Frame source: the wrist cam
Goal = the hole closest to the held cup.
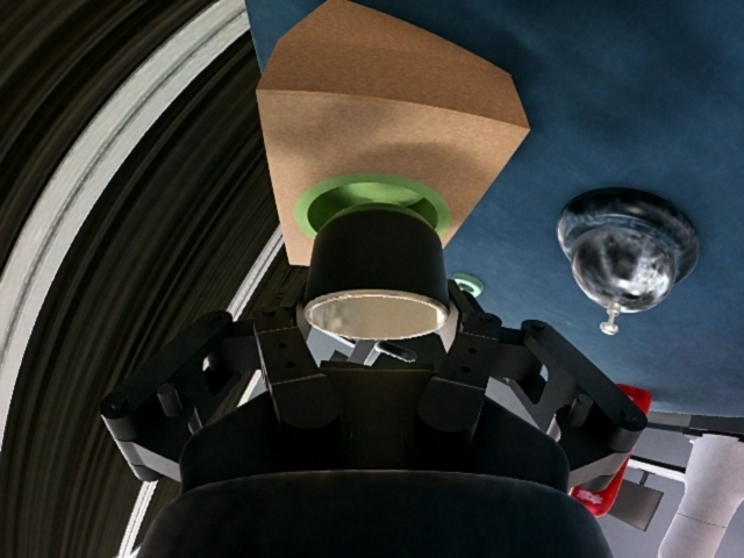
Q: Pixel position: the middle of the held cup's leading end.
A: [378, 233]

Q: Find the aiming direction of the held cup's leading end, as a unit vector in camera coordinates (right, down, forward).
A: [0.03, -0.90, 0.43]

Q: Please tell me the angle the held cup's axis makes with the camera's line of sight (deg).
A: 57.2°

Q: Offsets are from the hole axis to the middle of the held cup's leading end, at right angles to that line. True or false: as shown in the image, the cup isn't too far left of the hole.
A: True

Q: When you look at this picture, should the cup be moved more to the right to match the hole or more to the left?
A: left

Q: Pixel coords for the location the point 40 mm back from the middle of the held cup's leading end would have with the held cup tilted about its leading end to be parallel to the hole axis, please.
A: [375, 319]

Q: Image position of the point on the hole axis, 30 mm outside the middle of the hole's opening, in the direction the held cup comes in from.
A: [370, 282]

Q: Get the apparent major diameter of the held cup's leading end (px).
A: 107 px

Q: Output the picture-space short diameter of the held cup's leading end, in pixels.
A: 58 px

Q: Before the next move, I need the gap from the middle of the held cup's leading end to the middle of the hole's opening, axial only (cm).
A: 0.66 cm

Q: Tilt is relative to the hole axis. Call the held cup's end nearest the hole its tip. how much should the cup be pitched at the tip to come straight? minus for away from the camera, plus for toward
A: +4.7°

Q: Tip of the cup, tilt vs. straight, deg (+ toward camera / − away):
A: -4.7°

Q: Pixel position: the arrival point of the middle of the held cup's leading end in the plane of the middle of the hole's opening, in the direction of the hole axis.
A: [378, 221]

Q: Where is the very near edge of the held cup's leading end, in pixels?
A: [379, 200]

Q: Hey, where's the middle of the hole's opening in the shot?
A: [372, 221]

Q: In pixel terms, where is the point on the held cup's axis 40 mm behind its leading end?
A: [376, 317]

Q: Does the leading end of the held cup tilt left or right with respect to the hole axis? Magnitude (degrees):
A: left, 0.5°

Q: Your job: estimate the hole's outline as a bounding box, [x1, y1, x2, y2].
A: [307, 183, 438, 249]
